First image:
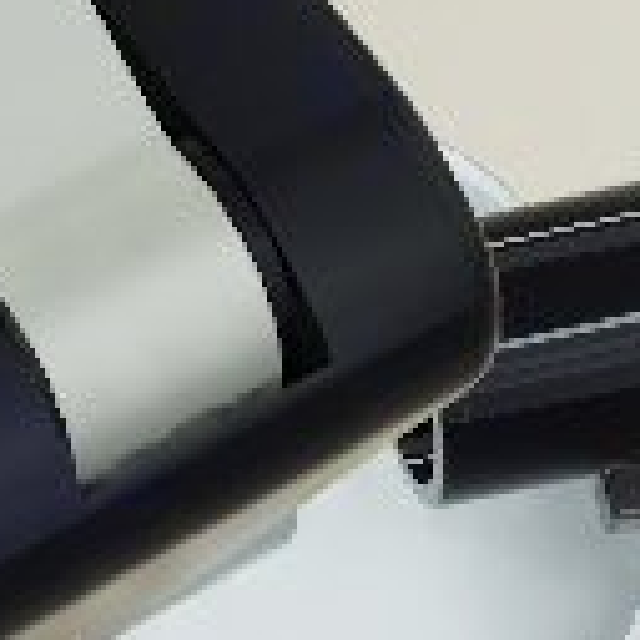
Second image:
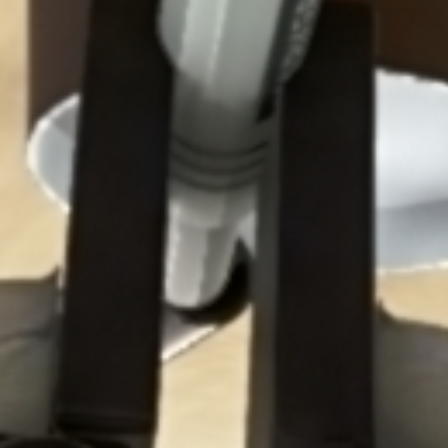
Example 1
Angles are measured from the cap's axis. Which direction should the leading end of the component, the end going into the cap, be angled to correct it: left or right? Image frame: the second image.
left
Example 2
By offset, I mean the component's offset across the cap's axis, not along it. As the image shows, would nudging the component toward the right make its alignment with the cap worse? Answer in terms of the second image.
No
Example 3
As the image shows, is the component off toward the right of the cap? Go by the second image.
No
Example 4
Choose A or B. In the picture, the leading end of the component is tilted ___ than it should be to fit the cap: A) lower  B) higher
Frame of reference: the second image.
A
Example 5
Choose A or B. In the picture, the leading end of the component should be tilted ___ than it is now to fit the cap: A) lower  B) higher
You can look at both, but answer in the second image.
B
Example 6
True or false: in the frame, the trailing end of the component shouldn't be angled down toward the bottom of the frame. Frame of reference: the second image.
False
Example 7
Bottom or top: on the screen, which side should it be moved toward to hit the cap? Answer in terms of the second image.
top
